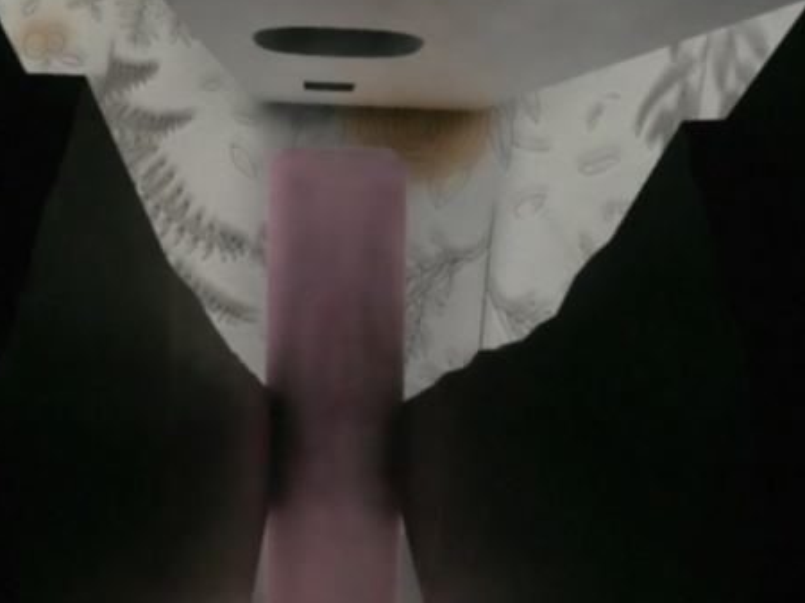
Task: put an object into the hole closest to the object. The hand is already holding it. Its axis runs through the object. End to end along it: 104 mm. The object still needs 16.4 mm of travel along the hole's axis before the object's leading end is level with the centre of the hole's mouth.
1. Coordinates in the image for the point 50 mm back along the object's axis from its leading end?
(333, 435)
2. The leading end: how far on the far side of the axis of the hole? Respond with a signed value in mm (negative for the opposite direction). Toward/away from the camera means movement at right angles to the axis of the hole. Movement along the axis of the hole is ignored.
1.6
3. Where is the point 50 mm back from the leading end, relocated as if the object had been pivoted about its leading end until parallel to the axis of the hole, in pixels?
(322, 445)
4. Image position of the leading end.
(337, 146)
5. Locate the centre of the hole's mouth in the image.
(337, 44)
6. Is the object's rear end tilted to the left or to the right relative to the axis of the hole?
right
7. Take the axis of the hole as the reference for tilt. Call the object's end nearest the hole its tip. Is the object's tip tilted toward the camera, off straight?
Yes.
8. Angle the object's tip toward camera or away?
away
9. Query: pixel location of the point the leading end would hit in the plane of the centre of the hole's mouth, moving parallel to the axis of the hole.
(342, 46)
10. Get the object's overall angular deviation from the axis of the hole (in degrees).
4°
